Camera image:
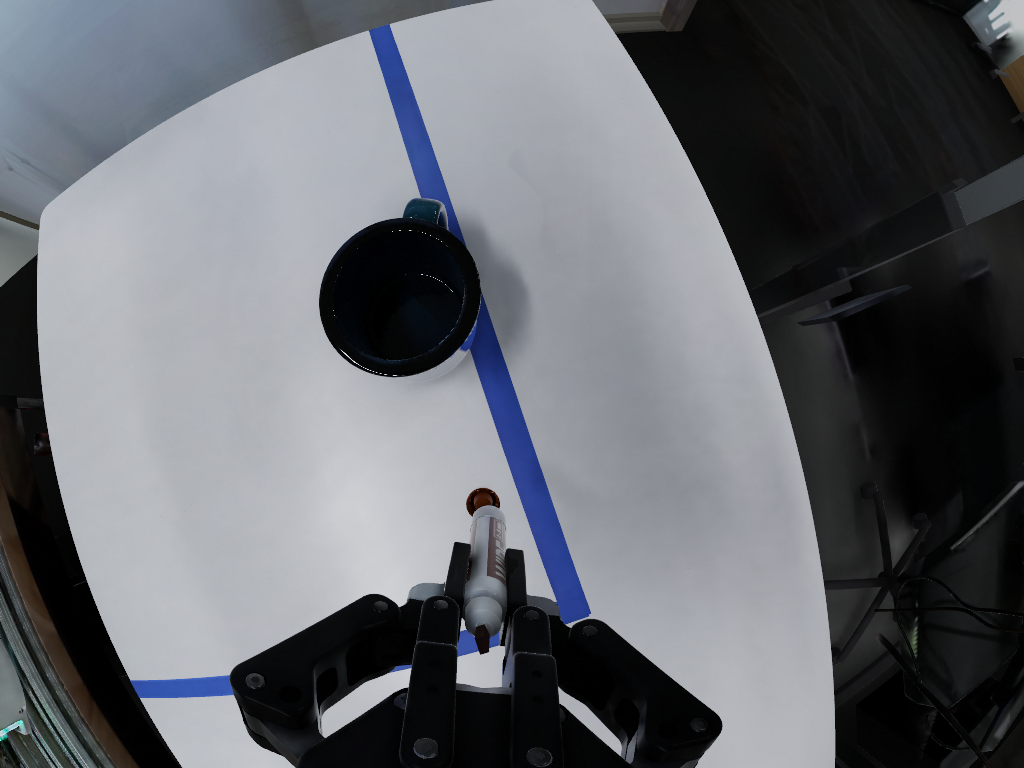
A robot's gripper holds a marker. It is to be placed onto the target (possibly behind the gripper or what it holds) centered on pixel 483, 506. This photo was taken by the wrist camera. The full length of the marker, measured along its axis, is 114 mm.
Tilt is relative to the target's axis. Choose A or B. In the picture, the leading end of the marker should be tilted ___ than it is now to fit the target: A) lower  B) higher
A
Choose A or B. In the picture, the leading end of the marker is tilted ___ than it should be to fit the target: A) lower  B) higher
B
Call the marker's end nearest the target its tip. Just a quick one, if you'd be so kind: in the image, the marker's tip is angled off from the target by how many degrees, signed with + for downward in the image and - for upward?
-8°
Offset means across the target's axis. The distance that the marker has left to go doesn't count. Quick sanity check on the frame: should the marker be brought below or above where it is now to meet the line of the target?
Above
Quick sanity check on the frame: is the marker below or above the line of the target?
Below
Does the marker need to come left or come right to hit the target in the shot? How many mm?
Left, 3.1 mm
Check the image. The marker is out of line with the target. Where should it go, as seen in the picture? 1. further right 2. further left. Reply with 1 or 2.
2
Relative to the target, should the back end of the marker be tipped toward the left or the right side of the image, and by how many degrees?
Toward the right side, 2 degrees
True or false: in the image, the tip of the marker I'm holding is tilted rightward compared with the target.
True
